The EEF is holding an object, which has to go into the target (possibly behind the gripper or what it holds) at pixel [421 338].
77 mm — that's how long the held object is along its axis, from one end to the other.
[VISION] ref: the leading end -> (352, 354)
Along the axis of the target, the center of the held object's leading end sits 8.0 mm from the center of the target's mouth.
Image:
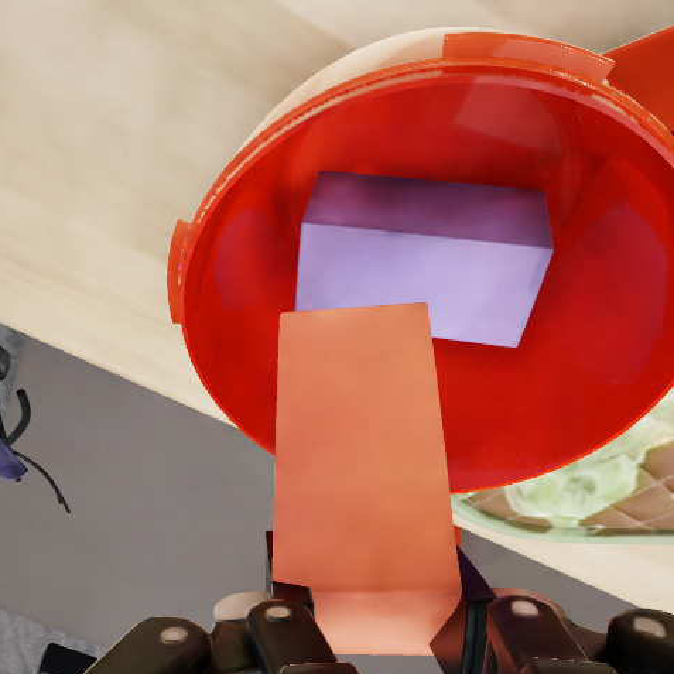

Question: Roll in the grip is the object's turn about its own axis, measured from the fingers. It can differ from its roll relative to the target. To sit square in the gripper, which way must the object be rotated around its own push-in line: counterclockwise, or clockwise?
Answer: It must be rotated clockwise, by 9.5 degrees.

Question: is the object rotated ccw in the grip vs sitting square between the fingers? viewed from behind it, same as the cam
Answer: yes

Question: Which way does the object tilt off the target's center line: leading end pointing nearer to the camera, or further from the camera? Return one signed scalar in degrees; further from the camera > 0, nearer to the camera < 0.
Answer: -8.5

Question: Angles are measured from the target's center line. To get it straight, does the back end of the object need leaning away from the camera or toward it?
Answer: Toward the camera

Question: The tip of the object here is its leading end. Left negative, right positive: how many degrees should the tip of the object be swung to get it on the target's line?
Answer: 5.8°

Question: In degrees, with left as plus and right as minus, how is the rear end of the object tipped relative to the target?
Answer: -5.8°

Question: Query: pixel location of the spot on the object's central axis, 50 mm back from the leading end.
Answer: (360, 516)

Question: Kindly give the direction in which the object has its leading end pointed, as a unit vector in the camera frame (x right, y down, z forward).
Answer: [0.07, -0.83, 0.55]

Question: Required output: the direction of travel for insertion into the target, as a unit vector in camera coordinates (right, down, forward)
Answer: [0.19, -0.74, 0.65]

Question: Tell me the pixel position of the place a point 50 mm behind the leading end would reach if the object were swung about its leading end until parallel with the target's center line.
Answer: (338, 497)

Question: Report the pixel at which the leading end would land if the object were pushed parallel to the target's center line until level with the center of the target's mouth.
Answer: (354, 335)
